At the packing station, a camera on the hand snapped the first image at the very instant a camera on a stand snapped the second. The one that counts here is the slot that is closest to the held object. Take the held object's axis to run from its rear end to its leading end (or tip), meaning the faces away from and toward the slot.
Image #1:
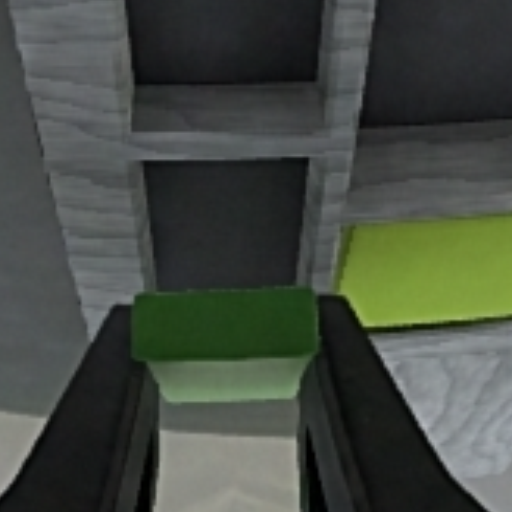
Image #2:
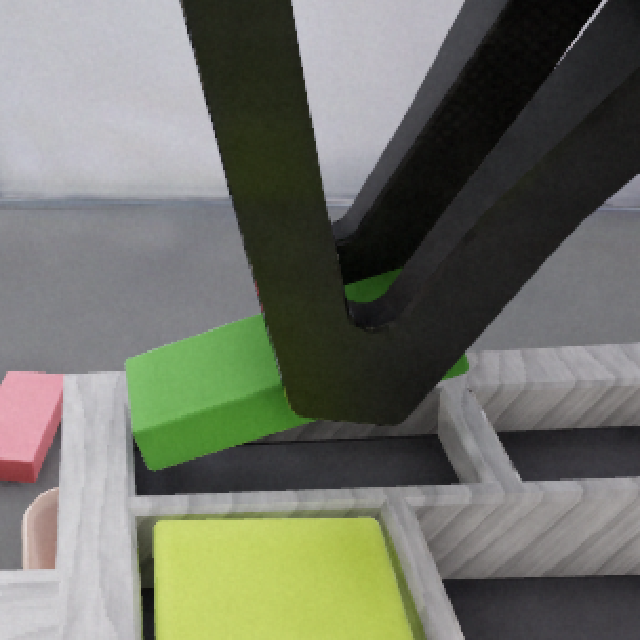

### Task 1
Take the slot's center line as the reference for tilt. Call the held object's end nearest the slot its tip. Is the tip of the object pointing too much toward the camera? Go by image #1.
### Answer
Yes
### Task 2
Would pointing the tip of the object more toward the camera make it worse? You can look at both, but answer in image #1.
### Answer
Yes
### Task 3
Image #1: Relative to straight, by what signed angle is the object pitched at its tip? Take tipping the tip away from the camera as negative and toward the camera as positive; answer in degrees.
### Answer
+17.6°
